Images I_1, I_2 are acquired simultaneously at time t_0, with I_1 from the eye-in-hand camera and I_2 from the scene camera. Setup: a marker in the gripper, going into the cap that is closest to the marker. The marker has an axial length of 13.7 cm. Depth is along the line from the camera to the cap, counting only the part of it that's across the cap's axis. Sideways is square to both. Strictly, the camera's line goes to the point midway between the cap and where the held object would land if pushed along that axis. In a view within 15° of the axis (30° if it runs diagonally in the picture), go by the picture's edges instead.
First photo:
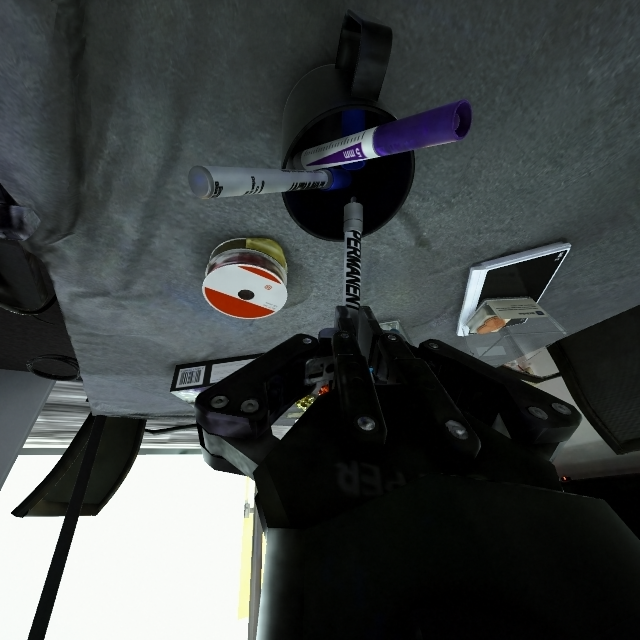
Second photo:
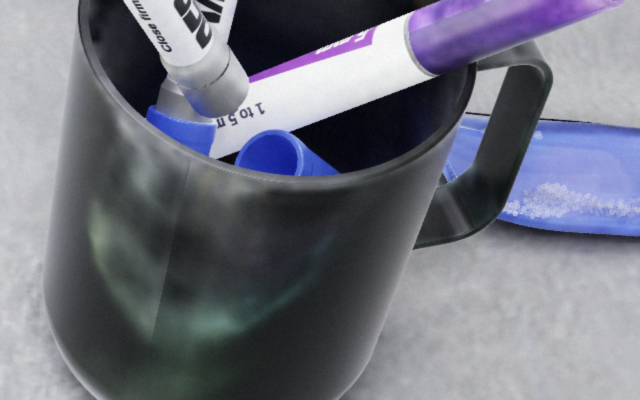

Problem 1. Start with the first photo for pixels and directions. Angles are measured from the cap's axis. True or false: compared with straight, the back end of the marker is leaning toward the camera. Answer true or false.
true

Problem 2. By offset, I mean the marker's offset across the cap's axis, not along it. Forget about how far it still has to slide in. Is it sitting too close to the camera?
Yes
